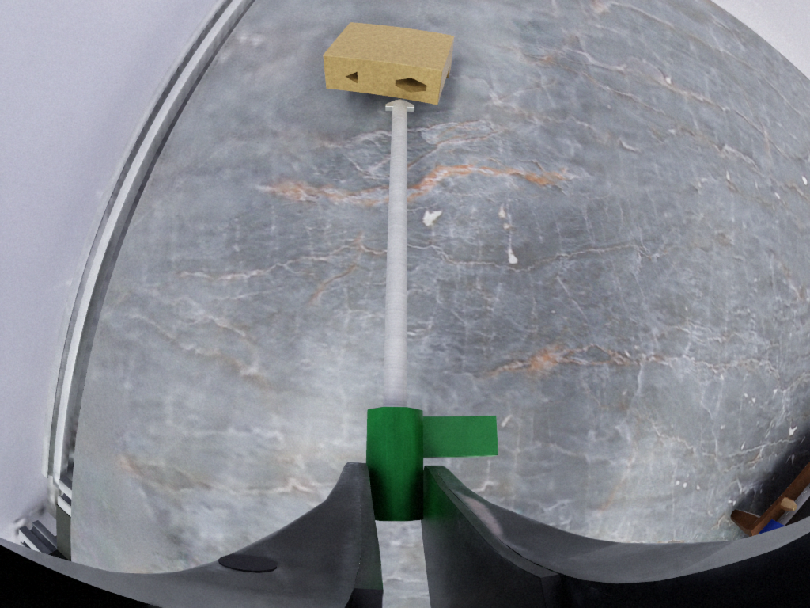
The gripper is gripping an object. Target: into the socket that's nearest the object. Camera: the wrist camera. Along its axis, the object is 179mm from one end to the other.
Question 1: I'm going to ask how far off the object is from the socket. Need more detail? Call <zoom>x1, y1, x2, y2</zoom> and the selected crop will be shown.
<zoom>340, 70, 460, 190</zoom>
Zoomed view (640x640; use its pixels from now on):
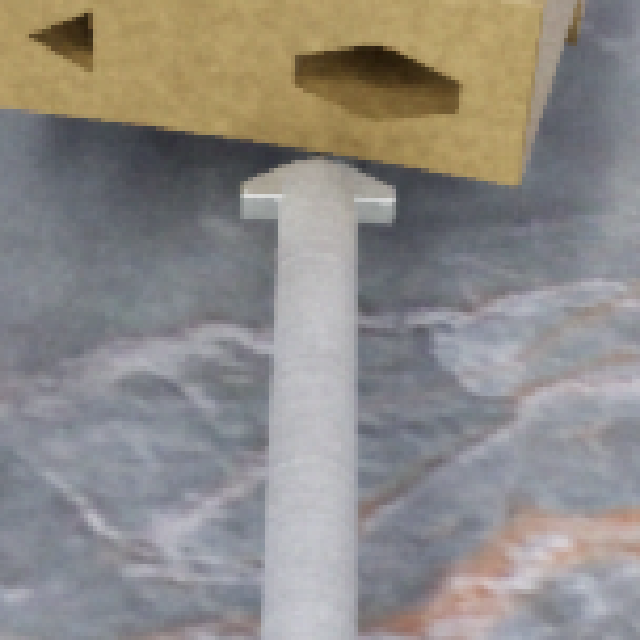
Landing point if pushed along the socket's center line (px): [325, 154]
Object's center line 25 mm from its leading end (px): [314, 333]
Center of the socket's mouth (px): [376, 83]
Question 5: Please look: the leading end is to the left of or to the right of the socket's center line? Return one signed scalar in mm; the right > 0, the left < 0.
-1.7
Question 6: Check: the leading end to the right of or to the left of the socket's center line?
Left
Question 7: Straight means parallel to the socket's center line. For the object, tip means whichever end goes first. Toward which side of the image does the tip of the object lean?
Left
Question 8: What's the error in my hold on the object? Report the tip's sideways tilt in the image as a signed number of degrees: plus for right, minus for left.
-12°
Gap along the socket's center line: 3.0 mm
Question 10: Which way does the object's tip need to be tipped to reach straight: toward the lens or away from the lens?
Toward the lens, by 4°.
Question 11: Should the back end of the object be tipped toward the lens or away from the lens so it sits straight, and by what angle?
Away from the lens, 4°
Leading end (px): [318, 171]
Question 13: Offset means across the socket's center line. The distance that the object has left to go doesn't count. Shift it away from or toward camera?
Toward
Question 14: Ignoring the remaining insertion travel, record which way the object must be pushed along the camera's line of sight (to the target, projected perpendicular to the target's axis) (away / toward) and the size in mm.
Toward, 10.0 mm
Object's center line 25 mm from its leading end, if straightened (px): [250, 330]
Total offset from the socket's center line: 10.2 mm
